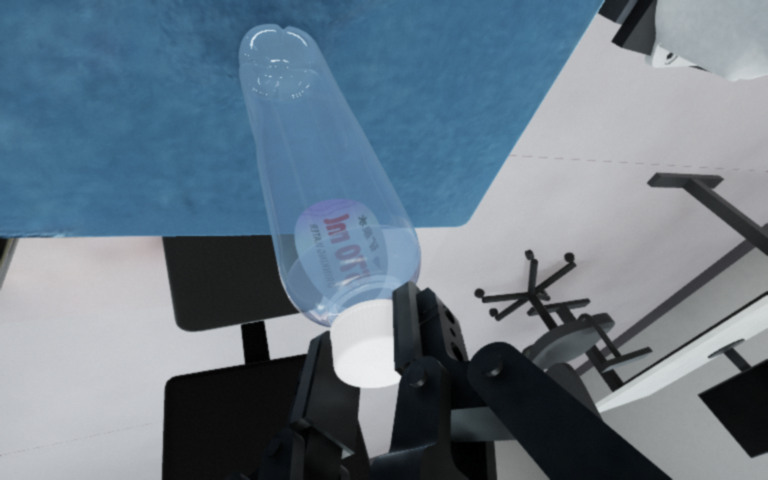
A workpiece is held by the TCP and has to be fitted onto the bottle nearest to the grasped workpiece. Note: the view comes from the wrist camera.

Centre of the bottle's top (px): (369, 308)
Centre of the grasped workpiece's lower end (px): (374, 328)
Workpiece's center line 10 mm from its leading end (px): (378, 352)
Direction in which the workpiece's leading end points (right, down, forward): [-0.16, -0.65, 0.75]
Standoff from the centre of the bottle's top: 9.3 mm
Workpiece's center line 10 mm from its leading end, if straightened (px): (383, 353)
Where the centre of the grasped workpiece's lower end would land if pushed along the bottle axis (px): (367, 307)
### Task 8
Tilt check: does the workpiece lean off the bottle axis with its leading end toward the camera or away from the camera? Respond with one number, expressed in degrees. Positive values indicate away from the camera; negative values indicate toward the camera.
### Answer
10
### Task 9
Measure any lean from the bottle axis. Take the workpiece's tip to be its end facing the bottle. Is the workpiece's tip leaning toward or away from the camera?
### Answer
It's leaning away from the camera.
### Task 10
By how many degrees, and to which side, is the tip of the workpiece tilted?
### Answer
8° to the right
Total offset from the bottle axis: 1.9 mm
